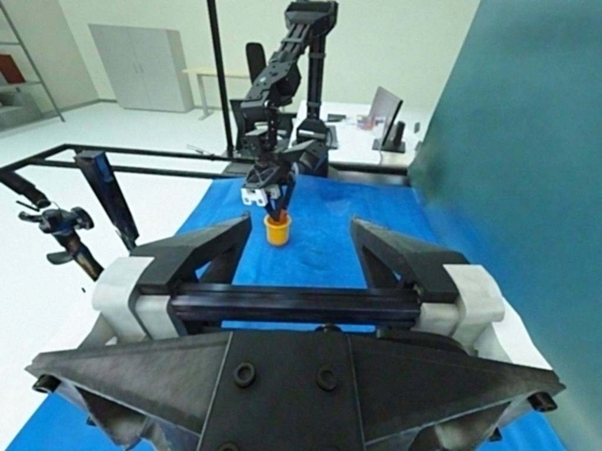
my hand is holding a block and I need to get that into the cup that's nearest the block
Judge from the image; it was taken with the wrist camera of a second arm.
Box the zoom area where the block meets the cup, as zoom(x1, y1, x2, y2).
zoom(220, 170, 320, 270)
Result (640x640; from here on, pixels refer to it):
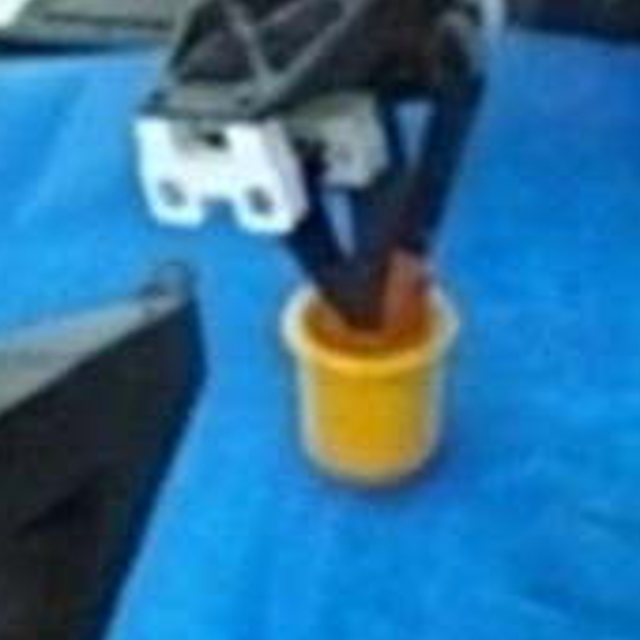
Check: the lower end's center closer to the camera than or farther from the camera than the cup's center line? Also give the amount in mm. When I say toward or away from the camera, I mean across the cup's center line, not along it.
Unclear from this view: probably between 13.0 mm closer and 3.0 mm closer. I'd look again from closer, or from another side.
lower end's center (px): (379, 326)
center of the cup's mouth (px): (371, 318)
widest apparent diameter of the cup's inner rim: 140 px
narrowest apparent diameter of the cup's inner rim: 82 px
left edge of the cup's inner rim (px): (300, 318)
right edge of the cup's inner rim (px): (441, 317)
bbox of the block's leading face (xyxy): [329, 297, 428, 356]
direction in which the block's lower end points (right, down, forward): [-0.12, 0.79, 0.60]
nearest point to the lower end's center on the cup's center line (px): (371, 315)
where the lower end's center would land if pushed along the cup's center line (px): (379, 329)
